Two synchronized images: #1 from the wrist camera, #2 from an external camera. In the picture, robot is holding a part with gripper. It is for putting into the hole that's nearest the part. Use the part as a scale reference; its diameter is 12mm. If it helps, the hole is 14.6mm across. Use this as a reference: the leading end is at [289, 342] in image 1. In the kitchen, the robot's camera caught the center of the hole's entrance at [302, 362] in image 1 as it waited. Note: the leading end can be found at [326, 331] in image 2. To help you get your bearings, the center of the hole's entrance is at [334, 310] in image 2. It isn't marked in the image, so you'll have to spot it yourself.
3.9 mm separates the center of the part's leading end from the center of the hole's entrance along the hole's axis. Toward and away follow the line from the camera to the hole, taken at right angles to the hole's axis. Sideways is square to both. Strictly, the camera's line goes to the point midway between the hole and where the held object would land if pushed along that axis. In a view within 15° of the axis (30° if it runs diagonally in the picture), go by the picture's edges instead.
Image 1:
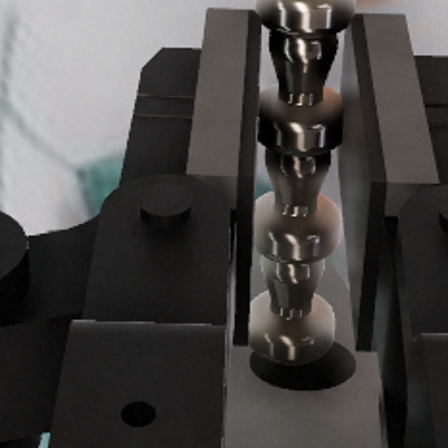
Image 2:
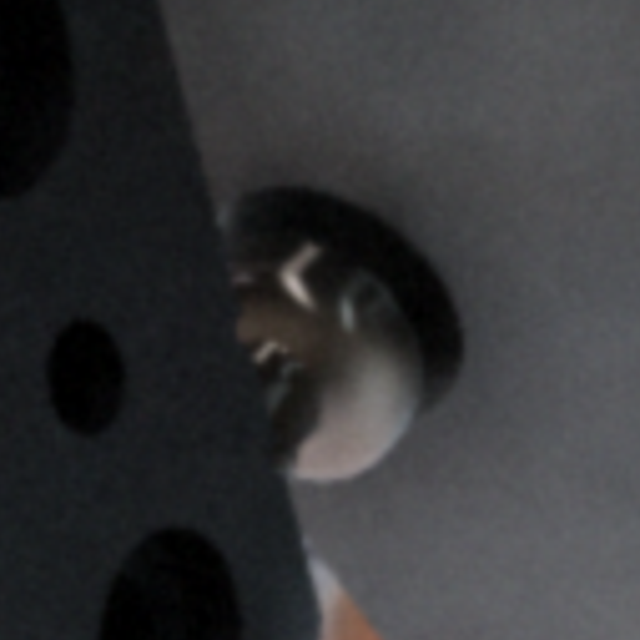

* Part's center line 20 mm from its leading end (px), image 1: [295, 216]
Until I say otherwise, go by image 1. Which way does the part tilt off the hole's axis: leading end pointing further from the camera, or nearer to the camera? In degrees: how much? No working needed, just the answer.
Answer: 7° further
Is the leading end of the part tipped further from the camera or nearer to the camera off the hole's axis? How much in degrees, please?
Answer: 7° further
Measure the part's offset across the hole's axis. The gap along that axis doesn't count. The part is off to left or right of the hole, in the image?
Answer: Left
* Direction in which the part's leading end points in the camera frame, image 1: [-0.01, 0.90, 0.44]
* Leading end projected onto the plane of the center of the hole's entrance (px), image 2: [357, 286]
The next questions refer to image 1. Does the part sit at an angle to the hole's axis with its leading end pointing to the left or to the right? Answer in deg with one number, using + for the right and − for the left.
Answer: -1
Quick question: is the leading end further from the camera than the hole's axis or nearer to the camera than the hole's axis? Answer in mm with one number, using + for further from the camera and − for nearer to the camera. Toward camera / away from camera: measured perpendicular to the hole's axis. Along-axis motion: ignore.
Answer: -1.6
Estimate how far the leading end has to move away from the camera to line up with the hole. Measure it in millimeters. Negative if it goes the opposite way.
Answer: 1.6
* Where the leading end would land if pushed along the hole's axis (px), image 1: [288, 367]
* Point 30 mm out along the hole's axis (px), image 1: [306, 159]
